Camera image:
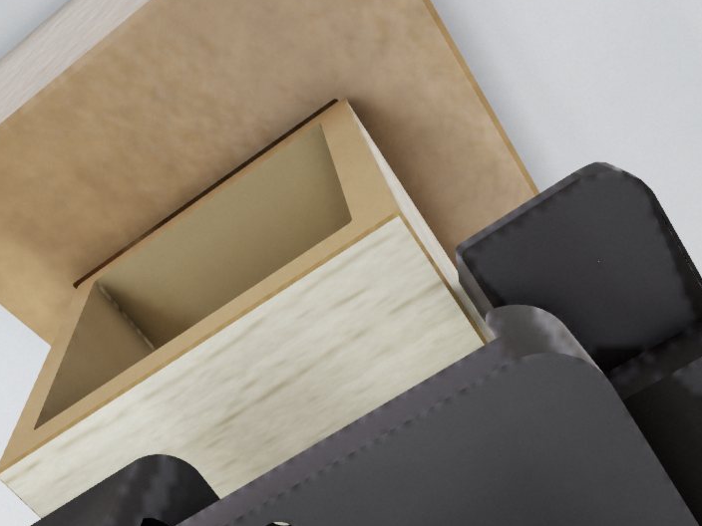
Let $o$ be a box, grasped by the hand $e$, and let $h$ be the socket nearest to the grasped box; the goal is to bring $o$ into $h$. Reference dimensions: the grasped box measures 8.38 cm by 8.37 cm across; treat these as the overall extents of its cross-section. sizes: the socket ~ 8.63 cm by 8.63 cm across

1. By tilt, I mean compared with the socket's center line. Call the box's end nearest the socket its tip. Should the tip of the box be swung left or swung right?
It should be swung left.

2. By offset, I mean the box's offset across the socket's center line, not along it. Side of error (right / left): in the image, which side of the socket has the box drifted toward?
Right

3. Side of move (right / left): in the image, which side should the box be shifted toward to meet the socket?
Left

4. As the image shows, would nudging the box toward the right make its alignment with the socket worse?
Yes

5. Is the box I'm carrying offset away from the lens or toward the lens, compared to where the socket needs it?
It's offset toward the lens.

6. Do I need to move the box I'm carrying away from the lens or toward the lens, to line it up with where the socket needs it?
I need to move it away from the lens.

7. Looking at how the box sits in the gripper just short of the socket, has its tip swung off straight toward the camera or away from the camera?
Its tip has swung 12° away from the camera.
